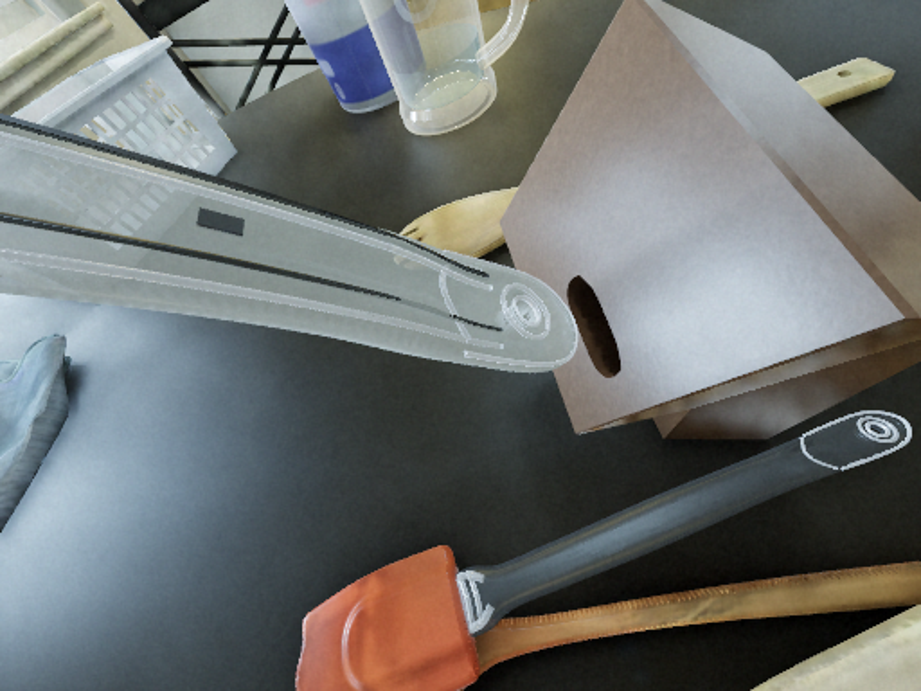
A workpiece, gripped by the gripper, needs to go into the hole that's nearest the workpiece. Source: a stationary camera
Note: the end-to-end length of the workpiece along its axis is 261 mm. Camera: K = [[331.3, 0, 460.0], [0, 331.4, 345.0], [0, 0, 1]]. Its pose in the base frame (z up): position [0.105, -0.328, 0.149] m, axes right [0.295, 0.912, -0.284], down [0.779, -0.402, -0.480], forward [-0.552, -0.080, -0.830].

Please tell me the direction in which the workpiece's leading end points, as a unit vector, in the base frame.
[0.00, 0.67, -0.74]
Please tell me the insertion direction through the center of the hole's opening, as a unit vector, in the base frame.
[0.00, 0.83, -0.55]
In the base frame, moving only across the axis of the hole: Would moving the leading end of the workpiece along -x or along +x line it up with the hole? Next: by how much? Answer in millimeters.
+x, 0.5 mm
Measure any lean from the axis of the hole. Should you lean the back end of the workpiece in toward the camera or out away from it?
away
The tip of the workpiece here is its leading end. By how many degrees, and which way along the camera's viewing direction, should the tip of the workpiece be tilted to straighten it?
11° toward the camera
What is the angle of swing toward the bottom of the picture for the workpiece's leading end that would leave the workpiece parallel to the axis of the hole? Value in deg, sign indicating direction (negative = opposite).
-9
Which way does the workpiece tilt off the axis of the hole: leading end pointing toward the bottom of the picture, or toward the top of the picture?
Down
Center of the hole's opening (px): [592, 324]
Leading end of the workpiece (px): [569, 326]
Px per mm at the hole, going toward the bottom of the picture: 4.3
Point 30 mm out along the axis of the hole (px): [474, 331]
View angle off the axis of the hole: 45 degrees
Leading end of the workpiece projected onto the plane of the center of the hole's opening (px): [589, 325]
